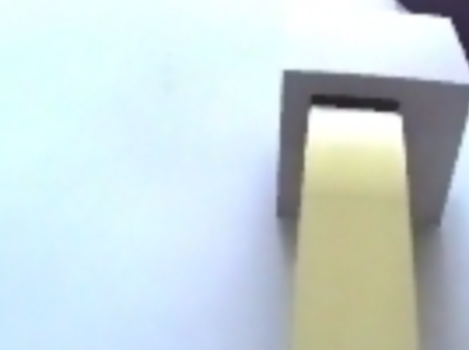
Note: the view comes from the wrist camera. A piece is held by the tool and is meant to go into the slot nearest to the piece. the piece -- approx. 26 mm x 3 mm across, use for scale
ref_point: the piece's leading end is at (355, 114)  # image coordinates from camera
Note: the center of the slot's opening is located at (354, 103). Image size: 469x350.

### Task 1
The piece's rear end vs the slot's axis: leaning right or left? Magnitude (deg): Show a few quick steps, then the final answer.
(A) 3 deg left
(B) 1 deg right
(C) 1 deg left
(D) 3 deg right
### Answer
Leading end at (355, 114)
50 mm back along its center line: (355, 233)
If it were straight, that would be at (367, 229)
The difference has a component of 12.3 px left
At about 4.37 px/mm, that's 12.3 / 4.37 = 2.8 mm
Its rear end leans asin(2.8 / 50) = 3° that way, so its leading end points right
Answer: A
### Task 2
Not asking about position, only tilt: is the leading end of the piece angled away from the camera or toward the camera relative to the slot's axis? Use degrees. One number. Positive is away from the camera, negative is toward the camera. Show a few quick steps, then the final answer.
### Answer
If it were straight, the piece would be seen about 32° from end-on
It's seen about 33° from end-on
Its rear end leans 33 - 32 = 1° away from the camera, so its leading end points toward the camera
Answer: -1
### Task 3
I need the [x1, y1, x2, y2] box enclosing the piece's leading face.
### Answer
[310, 106, 401, 121]
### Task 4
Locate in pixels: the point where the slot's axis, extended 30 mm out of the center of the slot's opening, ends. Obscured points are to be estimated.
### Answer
(360, 160)
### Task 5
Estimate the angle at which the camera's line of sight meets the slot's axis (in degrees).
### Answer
31 deg
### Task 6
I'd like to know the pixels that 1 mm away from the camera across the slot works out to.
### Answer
2.8
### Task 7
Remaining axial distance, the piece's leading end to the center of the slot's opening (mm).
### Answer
12.2 mm
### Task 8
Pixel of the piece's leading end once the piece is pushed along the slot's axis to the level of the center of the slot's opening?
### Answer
(353, 93)
